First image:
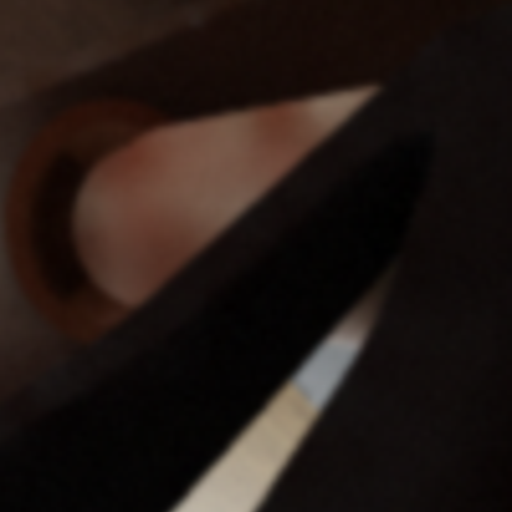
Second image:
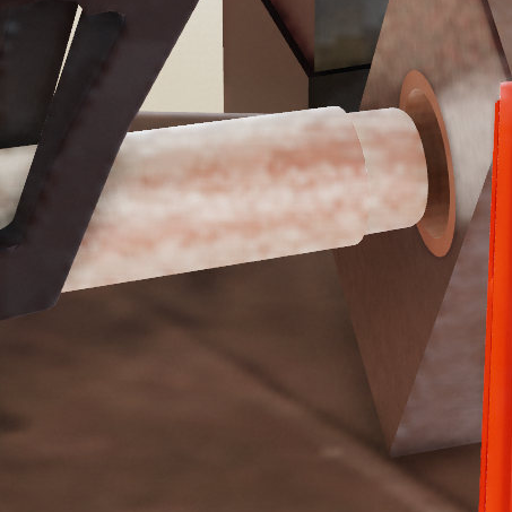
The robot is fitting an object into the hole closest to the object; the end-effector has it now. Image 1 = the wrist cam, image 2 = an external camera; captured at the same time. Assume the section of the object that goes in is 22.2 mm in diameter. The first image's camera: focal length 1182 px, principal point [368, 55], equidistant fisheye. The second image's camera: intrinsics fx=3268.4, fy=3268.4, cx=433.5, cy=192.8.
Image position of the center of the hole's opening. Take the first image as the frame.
[120, 224]
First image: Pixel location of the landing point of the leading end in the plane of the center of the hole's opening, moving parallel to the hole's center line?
[132, 225]
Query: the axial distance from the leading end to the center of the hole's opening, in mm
2.7 mm
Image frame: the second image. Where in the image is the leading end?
[407, 166]
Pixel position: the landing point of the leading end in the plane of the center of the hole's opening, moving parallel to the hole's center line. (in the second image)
[423, 164]
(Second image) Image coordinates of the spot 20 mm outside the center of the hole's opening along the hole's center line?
[304, 181]
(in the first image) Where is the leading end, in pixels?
[144, 225]
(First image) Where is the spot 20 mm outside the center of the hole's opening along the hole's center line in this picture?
[215, 222]
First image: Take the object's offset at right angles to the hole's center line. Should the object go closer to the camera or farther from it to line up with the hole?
Closer
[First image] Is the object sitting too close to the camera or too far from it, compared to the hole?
Too far
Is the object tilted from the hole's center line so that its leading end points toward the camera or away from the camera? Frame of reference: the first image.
Away
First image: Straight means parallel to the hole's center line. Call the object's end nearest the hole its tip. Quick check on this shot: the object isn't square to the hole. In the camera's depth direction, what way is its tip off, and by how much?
Away from the camera, 4°
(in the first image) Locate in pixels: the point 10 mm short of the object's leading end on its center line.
[185, 224]
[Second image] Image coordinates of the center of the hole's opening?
[426, 163]
